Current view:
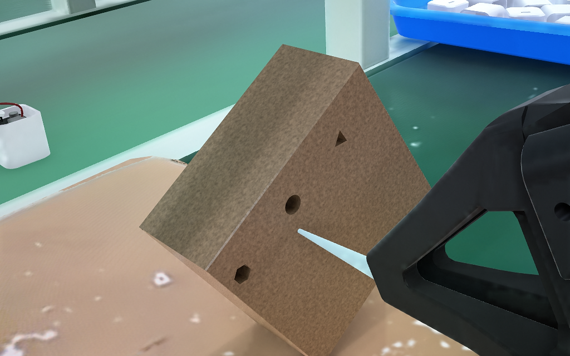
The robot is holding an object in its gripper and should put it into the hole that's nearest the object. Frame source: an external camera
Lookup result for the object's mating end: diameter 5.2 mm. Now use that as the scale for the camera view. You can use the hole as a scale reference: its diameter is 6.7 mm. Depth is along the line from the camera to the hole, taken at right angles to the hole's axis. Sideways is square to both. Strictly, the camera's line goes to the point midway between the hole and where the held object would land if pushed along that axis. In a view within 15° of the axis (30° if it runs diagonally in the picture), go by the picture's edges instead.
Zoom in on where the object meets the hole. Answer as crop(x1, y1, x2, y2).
crop(260, 170, 370, 280)
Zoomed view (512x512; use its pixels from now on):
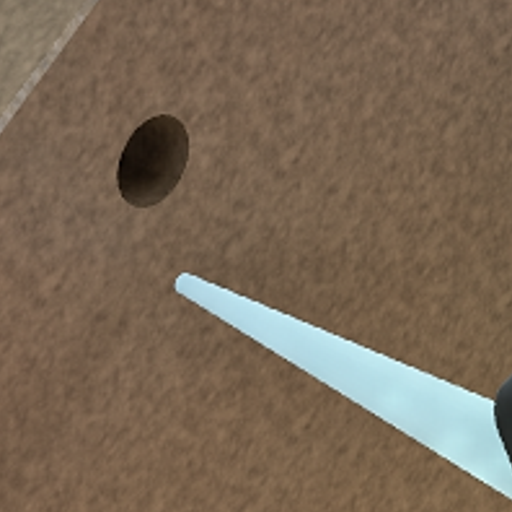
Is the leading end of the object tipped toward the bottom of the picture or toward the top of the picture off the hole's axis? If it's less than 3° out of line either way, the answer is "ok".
ok
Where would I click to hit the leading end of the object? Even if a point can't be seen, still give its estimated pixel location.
(182, 282)
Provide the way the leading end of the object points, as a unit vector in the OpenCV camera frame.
[-0.67, -0.30, 0.68]
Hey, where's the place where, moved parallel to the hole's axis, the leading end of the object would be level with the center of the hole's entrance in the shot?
(152, 267)
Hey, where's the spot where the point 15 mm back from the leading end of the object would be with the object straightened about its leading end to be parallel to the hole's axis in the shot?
(341, 363)
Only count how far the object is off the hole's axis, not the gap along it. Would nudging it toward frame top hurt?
No
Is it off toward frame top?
No
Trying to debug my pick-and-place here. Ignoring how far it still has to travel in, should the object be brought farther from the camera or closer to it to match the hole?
Closer
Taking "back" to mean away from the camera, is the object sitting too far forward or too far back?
too far back
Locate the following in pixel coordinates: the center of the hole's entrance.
(153, 161)
